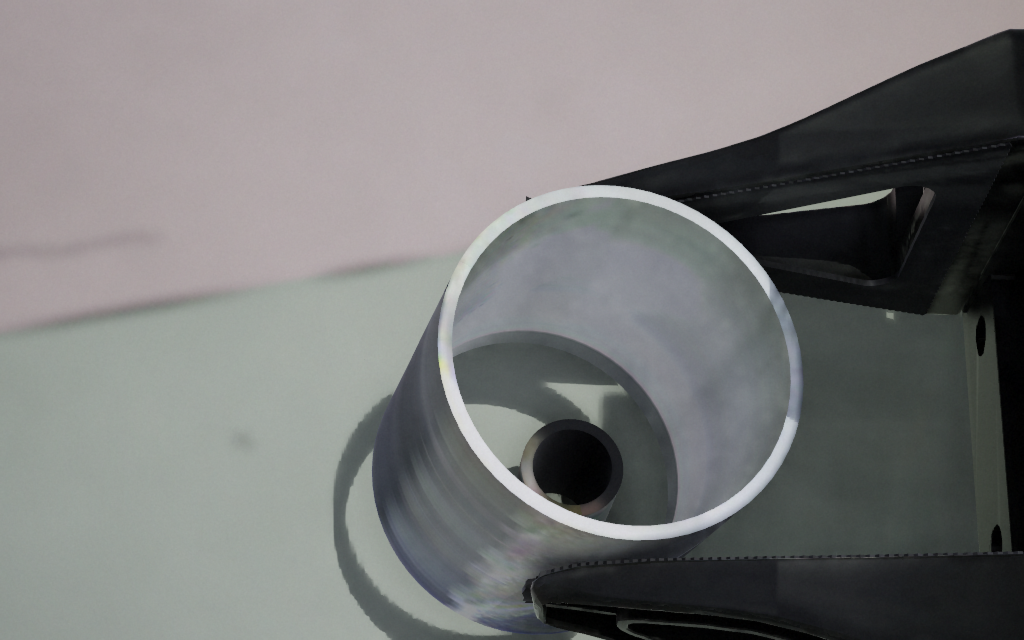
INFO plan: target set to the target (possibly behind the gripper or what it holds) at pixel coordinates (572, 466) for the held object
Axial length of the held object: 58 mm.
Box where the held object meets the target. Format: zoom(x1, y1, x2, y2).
zoom(330, 220, 750, 640)
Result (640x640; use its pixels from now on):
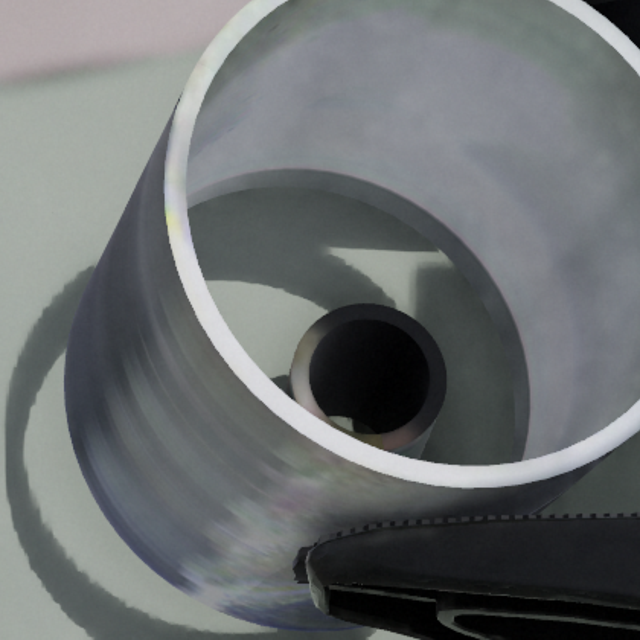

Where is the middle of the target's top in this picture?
[369, 375]

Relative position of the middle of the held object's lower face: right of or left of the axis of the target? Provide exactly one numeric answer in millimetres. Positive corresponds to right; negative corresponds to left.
-6.6

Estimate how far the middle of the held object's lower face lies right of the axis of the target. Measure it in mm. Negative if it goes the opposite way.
-6.6

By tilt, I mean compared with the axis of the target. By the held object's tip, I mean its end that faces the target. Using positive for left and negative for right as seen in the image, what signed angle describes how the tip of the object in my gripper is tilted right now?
8.1°

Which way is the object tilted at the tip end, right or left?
Left

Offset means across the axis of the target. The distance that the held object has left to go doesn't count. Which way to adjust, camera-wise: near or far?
Far.

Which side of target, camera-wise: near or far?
Near.

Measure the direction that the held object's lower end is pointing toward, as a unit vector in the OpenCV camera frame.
[-0.23, 0.38, 0.90]

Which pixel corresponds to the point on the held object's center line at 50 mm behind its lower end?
[425, 236]

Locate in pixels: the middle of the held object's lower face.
[301, 394]

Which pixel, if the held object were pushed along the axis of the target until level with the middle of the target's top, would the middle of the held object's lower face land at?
[296, 410]

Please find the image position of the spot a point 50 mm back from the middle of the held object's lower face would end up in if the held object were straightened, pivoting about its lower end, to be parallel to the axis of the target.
[351, 223]
